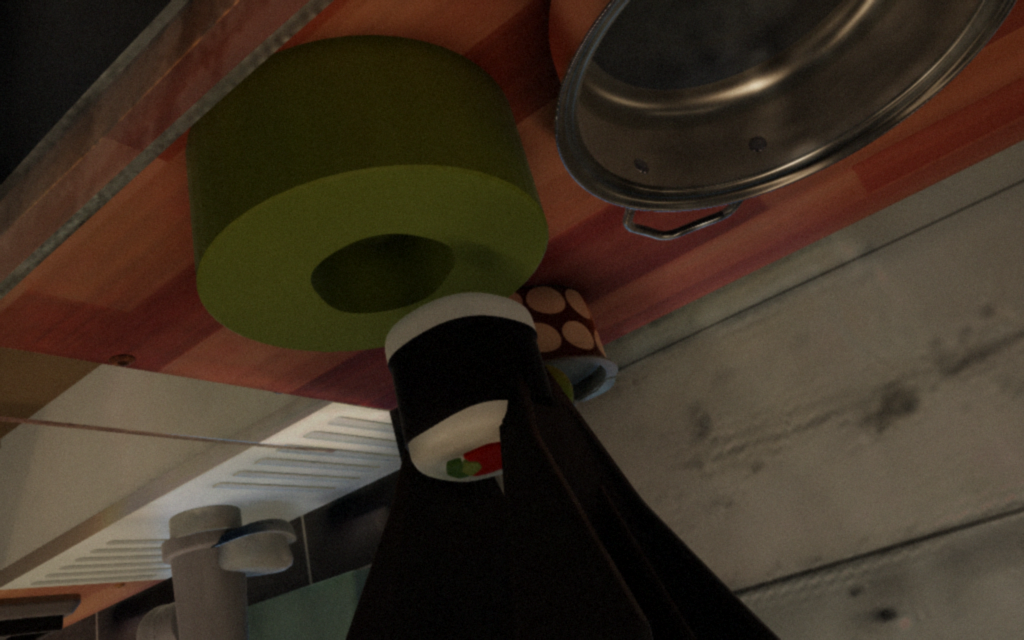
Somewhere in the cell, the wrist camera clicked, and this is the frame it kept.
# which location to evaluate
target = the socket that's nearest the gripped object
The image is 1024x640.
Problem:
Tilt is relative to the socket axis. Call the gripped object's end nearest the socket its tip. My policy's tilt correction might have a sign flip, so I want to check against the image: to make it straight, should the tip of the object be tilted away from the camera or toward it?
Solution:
The tip should be tilted toward the camera.

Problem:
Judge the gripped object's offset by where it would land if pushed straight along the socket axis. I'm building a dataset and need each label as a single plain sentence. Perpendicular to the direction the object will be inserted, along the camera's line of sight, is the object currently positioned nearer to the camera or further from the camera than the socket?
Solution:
It is positioned nearer to the camera.

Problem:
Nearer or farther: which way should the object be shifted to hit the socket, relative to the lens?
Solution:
Farther

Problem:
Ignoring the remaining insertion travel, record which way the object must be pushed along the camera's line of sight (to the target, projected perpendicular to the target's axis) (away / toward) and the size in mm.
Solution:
Away, 3.8 mm

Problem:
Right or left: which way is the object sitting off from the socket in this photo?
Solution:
right

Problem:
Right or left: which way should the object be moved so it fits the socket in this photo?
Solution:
left

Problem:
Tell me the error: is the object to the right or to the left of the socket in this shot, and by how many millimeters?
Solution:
To the right, 13.4 millimeters
